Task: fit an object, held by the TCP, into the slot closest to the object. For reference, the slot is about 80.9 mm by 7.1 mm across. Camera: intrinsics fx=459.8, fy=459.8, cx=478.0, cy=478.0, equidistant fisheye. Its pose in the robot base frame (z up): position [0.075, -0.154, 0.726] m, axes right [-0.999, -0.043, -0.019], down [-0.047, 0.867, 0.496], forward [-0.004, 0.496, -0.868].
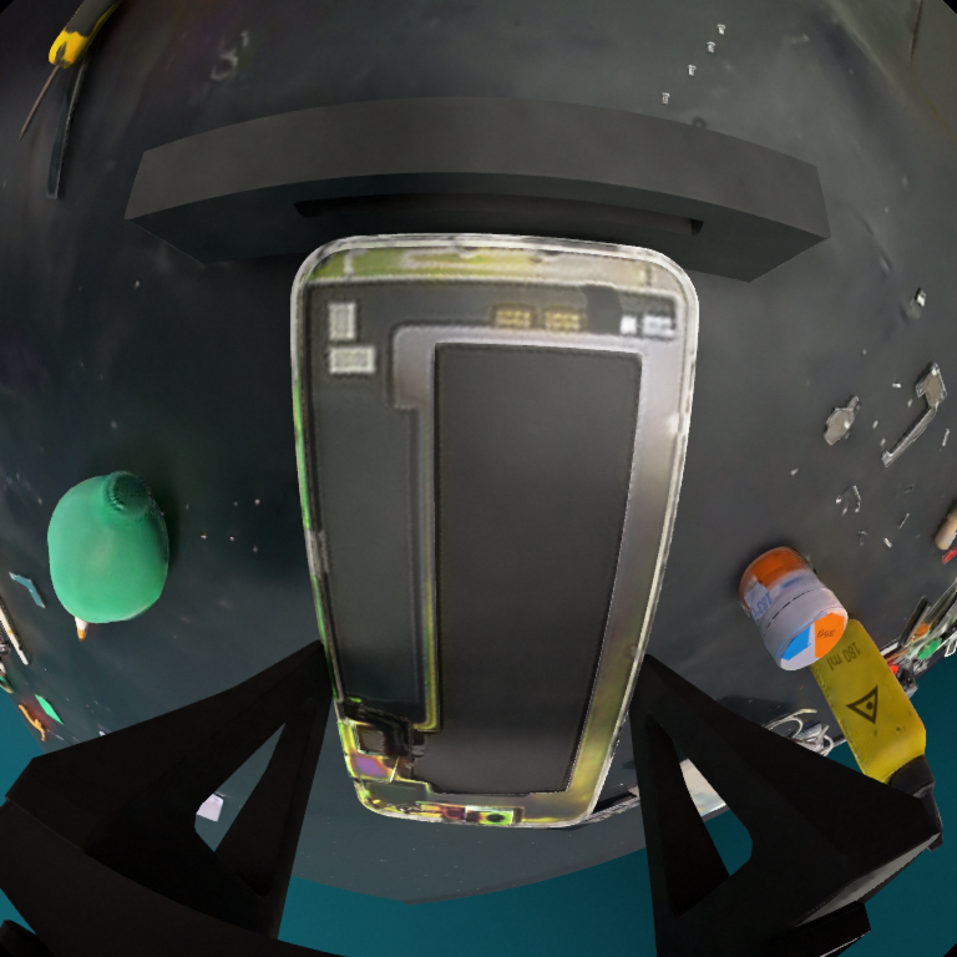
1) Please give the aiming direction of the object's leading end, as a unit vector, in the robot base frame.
[0.00, -0.98, -0.22]
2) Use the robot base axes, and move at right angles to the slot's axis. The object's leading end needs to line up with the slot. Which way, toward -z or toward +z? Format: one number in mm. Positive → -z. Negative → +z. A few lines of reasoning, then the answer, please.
Move to the right ≈ -0.1 mm, along [-1.00, -0.01, 0.02]
Move away from the viewer ≈ 3.0 mm, along [-0.03, 0.42, -0.91]
z: -0.1 × 0.02 + 3.0 × -0.91 = -2.7 mm
Answer: 2.7
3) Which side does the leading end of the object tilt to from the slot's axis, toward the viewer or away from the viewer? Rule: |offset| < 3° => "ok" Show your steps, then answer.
If it were straight, the object would be seen about 64° from end-on
It's seen about 77° from end-on
Its rear end leans 77 - 64 = 13° away from the viewer, so its leading end points toward the viewer
Answer: Toward
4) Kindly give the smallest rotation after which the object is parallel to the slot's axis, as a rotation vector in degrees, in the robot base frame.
[13, 0, 0]
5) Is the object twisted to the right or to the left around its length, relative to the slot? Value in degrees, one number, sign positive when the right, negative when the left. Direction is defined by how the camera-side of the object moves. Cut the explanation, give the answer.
-1
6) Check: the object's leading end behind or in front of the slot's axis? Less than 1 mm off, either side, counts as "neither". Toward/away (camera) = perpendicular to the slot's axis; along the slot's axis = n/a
In front
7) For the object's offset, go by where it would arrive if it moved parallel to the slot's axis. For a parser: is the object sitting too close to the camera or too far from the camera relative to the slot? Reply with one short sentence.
It is too close to the camera.
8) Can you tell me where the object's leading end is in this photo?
(500, 232)
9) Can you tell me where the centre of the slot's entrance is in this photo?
(500, 203)
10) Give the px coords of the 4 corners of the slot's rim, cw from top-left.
(291, 202), (709, 222), (695, 236), (304, 217)
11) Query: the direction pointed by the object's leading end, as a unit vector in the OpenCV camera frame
[0.04, -0.95, -0.30]
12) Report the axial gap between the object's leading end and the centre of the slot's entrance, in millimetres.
7.9 mm
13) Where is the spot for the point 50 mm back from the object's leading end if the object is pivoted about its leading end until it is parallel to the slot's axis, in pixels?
(487, 516)
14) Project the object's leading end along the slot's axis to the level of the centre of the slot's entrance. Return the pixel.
(501, 195)
